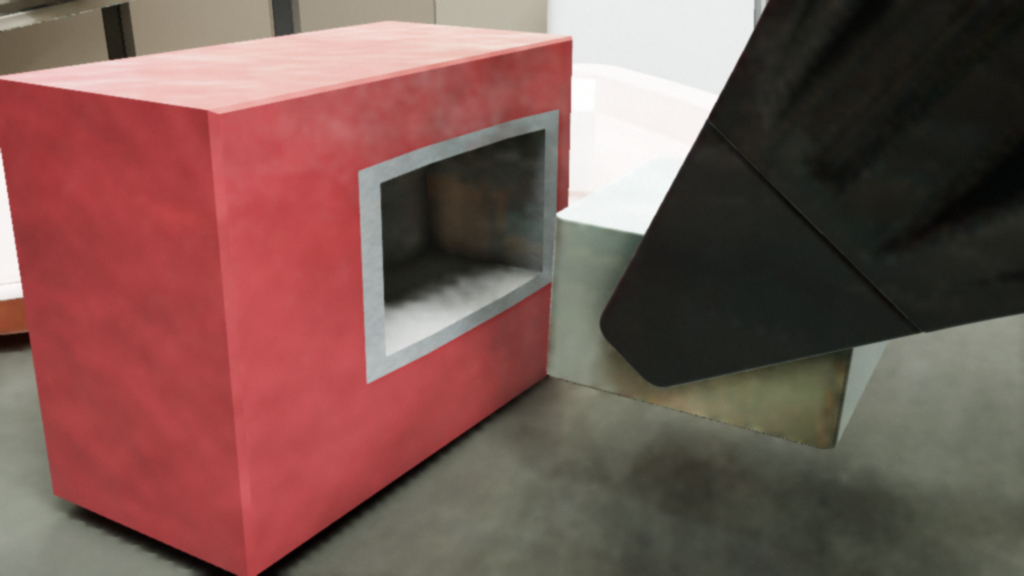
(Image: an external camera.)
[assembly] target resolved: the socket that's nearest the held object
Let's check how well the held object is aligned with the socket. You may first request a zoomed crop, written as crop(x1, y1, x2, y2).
crop(270, 0, 800, 530)
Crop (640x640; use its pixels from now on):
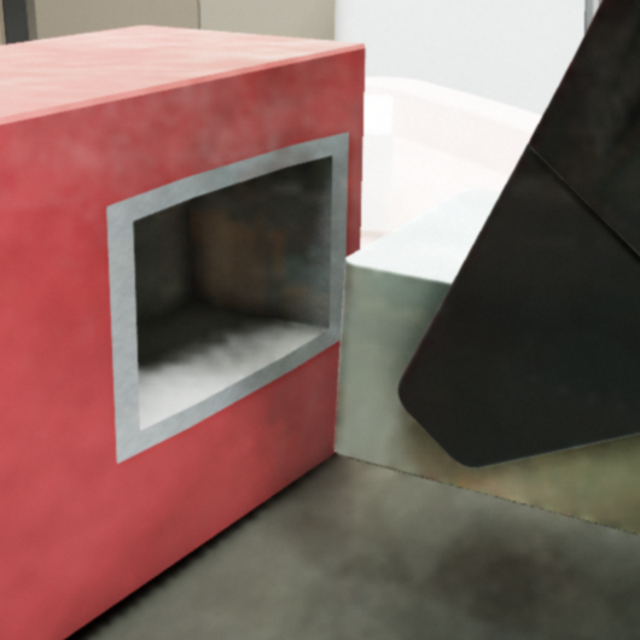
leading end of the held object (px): (404, 308)
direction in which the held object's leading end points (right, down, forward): [-0.89, -0.20, 0.41]
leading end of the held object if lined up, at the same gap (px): (371, 307)
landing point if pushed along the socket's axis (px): (281, 284)
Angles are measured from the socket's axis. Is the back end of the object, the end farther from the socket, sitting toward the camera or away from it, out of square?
Away from it
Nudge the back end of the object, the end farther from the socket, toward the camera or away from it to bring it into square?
Toward the camera
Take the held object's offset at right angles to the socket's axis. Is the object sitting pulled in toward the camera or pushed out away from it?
Pushed out away from the camera, 8.4 mm.
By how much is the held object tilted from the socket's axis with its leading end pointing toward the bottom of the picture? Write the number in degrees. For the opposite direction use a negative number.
-1
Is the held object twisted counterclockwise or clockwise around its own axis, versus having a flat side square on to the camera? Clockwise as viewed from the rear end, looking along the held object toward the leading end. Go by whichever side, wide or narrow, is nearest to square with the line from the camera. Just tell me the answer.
counterclockwise
